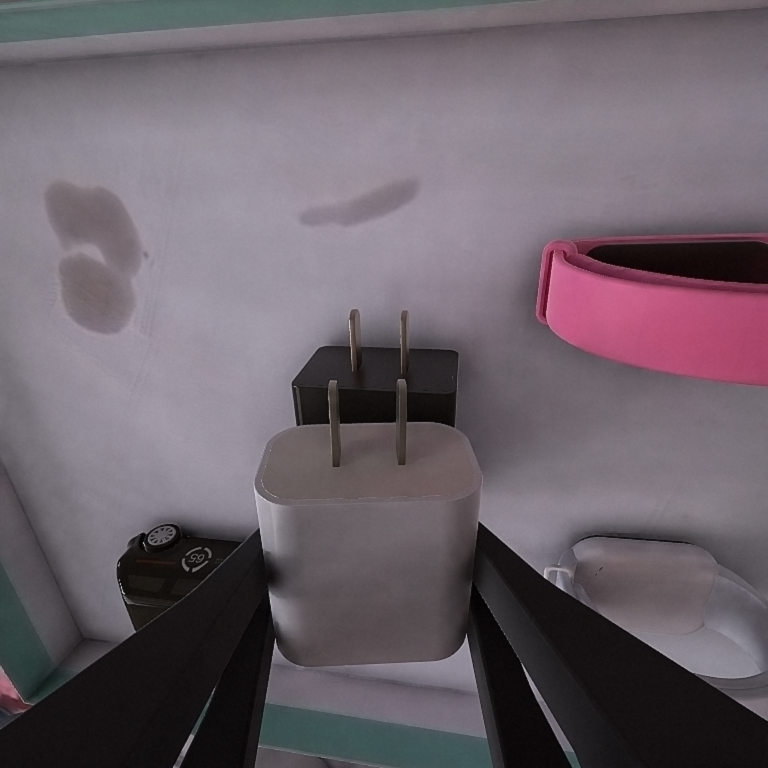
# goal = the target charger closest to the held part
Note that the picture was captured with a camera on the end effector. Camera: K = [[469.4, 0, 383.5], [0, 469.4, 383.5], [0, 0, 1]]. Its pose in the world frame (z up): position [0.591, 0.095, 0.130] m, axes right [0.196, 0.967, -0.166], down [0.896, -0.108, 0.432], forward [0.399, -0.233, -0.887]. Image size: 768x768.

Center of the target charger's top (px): [373, 479]
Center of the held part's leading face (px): [368, 497]
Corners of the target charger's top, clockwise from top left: [291, 385], [454, 395], [445, 561], [309, 545]
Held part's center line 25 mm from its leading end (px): [371, 578]
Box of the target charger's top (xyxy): [291, 385, 454, 561]
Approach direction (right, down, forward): [0.17, -0.43, 0.89]
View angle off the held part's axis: 38 degrees
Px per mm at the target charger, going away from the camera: 3.1
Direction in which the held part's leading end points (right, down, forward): [-0.05, -0.42, 0.91]
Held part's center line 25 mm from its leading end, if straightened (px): [344, 579]
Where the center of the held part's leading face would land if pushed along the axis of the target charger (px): [374, 478]
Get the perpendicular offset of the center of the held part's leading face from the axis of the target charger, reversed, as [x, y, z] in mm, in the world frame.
[0.2, -0.4, 0.0]
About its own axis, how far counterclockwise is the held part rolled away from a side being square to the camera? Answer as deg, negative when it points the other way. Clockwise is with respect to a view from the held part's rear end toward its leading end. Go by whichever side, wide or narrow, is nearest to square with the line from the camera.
-1
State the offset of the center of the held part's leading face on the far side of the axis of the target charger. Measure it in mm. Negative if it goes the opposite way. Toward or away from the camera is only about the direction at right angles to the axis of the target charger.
-0.3
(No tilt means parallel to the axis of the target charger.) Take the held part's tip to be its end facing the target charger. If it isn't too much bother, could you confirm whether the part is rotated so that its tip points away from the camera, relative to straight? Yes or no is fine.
Yes
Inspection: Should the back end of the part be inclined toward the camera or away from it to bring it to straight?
The back end should be inclined 4° away from the camera.
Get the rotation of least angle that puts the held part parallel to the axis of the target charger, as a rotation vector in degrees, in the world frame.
[12, -1, 0]
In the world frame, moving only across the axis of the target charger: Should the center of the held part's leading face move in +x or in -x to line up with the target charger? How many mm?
+x, 0.2 mm
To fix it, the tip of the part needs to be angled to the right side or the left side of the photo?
It needs to be angled to the right side.
